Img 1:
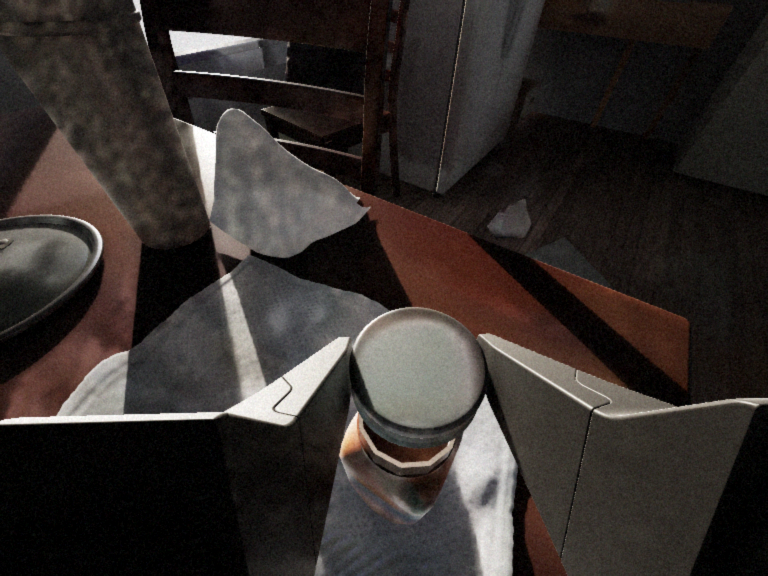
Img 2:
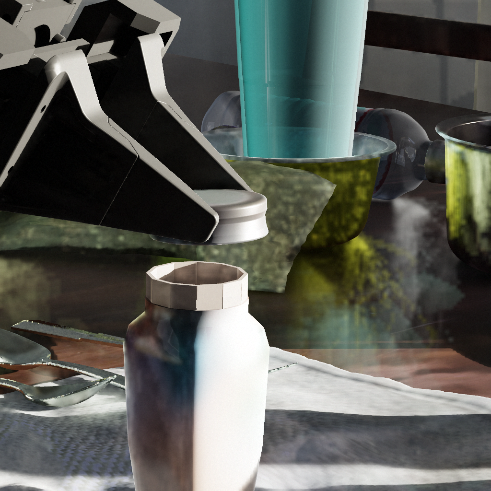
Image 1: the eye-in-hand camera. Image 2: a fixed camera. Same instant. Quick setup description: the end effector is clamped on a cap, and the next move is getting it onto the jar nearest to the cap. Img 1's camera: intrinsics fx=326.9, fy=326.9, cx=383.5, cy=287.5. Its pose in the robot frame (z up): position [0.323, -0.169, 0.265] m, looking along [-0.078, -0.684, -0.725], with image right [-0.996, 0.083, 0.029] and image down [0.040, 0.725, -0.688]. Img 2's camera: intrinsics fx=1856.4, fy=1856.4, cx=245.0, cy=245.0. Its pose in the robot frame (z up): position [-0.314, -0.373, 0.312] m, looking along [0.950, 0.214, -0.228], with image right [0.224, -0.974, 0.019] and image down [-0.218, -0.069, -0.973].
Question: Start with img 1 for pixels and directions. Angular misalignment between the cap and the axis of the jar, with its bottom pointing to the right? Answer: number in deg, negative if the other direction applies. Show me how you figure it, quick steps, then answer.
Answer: Bottom at (415, 379)
10 mm back along its center line: (417, 365)
If it were straight, that would be at (418, 364)
The difference has a component of 0.4 px to the left
At about 3.3 px/mm, that's 0.4 / 3.3 = 0.1 mm
Its back end leans asin(0.1 / 10) = 1° that way, so its bottom points to the right
Answer: 1
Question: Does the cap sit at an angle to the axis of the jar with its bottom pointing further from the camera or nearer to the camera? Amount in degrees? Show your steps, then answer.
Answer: If it were straight, the cap would be seen about 29° from end-on
It's seen about 25° from end-on
Its back end leans 29 - 25 = 4° nearer to the camera, so its bottom points further from the camera
Answer: further, 4 deg
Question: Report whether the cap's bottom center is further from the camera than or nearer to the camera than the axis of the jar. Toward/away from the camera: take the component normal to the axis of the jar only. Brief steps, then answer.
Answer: Img 1: bottom at (415, 379), jar at (408, 411)
Img 2: bottom at (208, 234), jar at (197, 273)
Let g be the gap along the axis, d the offset away from img 1's camera, and s the offset to the right in img 1
s ≈ -0.1 mm
In img 1 it looks 10.1 mm out along the axis: 0.4 g + 0.92 d = 10.1
In img 2 it looks 13.8 mm out along the axis: 0.97 g - 0.13 d - 0.2 s = 13.8
Solving: g = 14.8 mm, d = 4.5 mm
Answer: further
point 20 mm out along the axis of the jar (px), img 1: (414, 385)
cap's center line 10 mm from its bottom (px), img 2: (208, 206)
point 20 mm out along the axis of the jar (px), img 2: (197, 218)
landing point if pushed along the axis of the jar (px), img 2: (208, 274)
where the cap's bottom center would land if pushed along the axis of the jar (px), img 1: (411, 399)
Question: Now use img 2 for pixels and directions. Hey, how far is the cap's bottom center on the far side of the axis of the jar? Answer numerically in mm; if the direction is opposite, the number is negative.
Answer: -2.5
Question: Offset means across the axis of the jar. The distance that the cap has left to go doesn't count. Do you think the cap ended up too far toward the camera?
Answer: Yes
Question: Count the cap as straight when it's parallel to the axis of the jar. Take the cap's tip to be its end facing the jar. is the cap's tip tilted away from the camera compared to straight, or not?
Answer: no
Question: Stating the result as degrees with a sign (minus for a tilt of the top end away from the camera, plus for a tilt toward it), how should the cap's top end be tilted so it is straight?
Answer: +2°
